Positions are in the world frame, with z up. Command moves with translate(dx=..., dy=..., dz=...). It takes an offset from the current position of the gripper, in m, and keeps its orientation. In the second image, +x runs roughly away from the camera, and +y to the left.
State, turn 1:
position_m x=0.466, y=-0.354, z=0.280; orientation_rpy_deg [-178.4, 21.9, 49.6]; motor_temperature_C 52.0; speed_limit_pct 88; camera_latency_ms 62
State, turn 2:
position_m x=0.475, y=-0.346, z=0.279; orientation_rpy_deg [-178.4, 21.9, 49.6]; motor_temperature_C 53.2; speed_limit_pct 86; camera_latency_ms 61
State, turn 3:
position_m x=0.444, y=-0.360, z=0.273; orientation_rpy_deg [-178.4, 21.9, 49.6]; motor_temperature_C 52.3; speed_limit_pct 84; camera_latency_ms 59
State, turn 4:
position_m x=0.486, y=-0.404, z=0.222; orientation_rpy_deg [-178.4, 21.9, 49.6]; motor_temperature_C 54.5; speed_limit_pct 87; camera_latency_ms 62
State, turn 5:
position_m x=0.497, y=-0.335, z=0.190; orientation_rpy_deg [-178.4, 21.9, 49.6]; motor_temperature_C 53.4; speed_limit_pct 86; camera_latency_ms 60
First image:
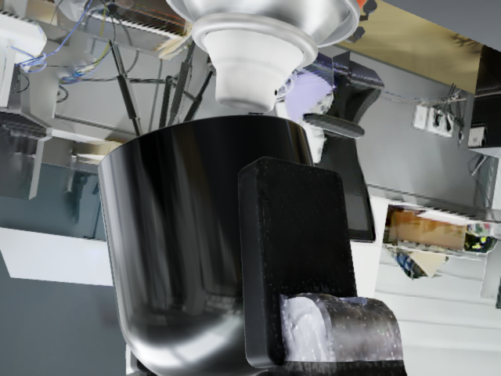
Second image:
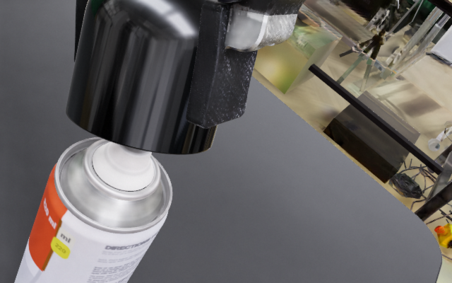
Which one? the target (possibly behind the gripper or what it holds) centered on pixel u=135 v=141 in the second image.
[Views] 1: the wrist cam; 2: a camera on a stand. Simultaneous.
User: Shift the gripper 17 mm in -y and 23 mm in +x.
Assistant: translate(dx=0.023, dy=-0.017, dz=0.000)
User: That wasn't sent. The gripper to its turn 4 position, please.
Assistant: translate(dx=-0.011, dy=-0.069, dz=0.032)
